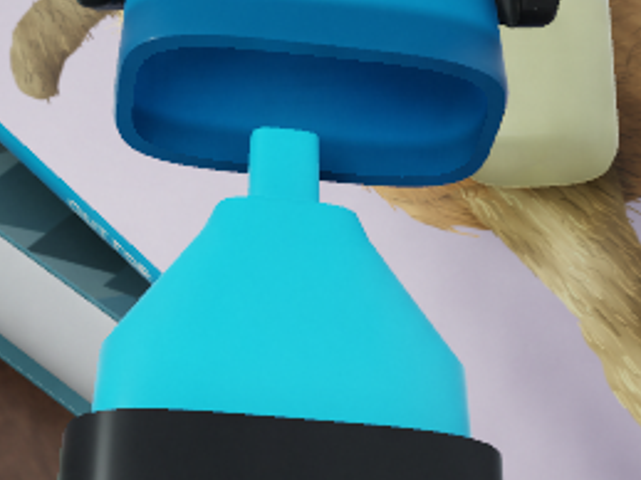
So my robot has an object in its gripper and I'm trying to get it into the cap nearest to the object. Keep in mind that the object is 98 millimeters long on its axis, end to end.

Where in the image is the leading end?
[284, 128]
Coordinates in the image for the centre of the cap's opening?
[309, 114]
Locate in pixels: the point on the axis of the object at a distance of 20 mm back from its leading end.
[280, 386]
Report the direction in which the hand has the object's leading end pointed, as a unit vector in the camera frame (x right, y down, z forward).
[0.02, -0.88, 0.48]
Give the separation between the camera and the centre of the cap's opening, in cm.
12.0 cm
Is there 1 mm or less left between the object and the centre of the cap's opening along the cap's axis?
yes
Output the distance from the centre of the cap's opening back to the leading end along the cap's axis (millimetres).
0.7 mm
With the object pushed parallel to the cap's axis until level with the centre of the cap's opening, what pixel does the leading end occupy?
[284, 121]
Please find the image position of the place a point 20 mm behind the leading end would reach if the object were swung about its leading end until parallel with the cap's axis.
[283, 365]
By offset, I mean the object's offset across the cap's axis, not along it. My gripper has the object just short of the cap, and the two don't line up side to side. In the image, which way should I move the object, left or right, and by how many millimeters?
Right, 1.7 mm
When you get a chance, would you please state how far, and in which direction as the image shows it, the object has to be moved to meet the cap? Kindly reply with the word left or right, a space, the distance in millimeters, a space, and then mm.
right 1.7 mm
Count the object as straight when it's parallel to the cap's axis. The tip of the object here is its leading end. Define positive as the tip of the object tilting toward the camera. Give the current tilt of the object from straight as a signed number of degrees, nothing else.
8
